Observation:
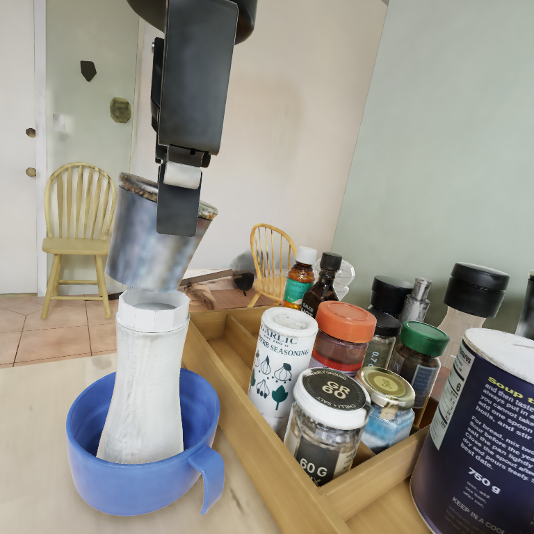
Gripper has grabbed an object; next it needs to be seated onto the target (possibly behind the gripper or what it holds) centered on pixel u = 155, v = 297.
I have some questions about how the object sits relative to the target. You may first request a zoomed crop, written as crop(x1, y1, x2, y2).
crop(30, 180, 220, 370)
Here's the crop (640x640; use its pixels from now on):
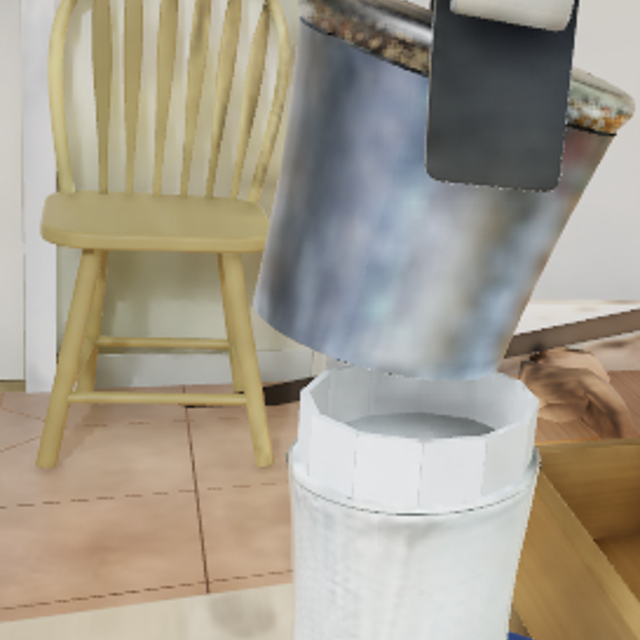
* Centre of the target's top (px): [425, 396]
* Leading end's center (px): [382, 330]
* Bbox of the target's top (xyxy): [300, 357, 537, 443]
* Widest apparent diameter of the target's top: 237 px
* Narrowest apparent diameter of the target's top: 85 px
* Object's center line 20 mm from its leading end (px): [413, 239]
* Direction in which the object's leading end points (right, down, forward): [-0.37, 0.92, 0.15]
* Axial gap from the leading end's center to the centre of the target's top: 8.9 mm
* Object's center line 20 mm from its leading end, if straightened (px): [390, 235]
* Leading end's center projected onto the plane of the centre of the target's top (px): [379, 371]

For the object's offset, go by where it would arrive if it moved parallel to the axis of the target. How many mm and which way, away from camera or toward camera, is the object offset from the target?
12.2 mm away from the camera.

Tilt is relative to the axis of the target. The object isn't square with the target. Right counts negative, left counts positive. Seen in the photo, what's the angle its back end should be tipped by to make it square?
12°

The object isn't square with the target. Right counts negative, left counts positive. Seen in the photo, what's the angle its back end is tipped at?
-12°

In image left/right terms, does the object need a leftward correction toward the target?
No

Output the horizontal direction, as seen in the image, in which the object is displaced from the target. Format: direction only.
left

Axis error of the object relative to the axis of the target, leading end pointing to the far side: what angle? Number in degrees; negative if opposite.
-1
